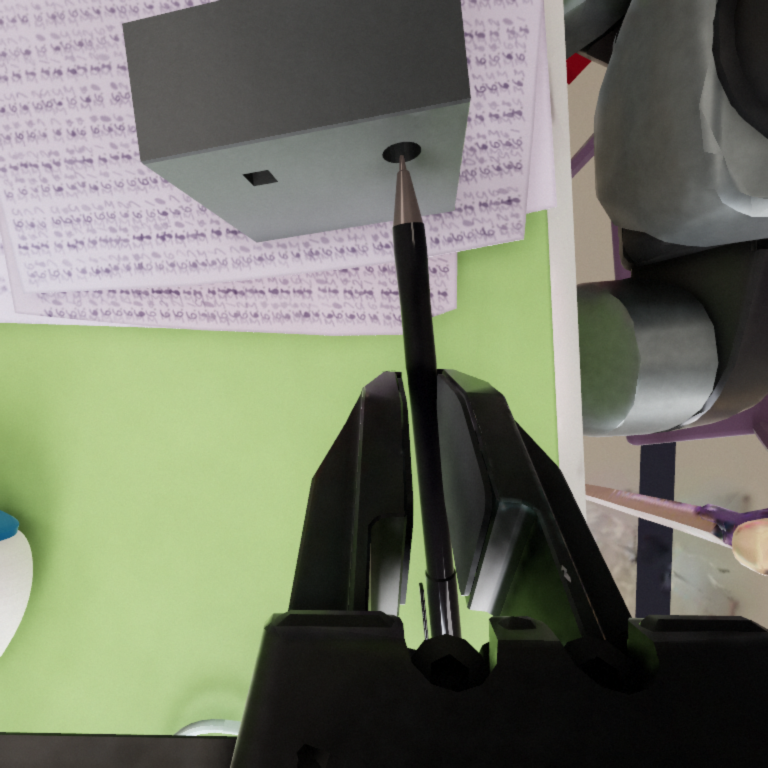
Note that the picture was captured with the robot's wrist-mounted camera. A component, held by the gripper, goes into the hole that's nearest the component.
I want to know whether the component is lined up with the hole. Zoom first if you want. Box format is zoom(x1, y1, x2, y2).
zoom(310, 80, 510, 280)
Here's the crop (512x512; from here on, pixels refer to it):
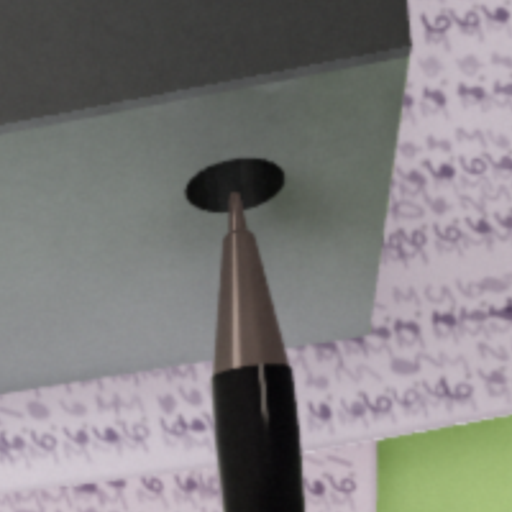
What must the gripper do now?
Tilt the component's tail end 8° closer to the camera, pivoting on its leading end. Shift the component 2.3 mm farther from the camera. Then guide it straight in.
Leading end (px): (234, 191)
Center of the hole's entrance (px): (235, 186)
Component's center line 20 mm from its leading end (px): (255, 418)
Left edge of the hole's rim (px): (185, 195)
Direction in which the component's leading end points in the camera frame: [-0.11, -0.98, -0.17]
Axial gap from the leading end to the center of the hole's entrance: 1.6 mm
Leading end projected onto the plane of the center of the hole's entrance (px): (232, 173)
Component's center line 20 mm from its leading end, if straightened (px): (258, 410)
